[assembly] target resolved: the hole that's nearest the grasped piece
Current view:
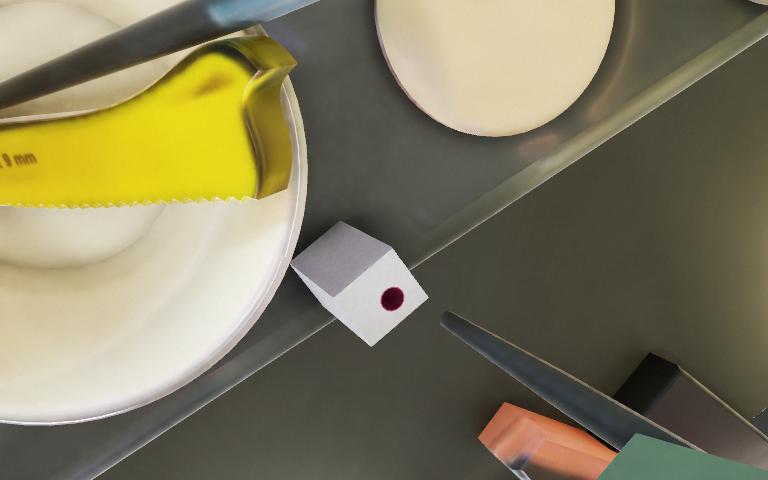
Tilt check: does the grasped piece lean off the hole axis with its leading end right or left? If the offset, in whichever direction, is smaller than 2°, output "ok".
Left
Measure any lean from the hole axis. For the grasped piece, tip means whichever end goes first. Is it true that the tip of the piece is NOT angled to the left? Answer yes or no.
no
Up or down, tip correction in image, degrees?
Down 2°
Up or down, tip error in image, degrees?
Up 2°
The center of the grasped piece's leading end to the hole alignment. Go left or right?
Left
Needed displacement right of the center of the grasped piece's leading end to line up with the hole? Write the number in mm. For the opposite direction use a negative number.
-4.2
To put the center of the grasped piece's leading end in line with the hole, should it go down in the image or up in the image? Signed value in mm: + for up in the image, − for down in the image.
-0.9
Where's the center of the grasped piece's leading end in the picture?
[445, 317]
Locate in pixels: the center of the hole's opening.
[392, 299]
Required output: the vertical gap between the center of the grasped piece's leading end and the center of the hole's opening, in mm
23.6 mm
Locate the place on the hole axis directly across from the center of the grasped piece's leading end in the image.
[428, 323]
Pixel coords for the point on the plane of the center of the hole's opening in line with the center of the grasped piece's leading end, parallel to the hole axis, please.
[407, 294]
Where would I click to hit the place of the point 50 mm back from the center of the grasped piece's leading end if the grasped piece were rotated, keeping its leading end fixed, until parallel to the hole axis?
[558, 387]
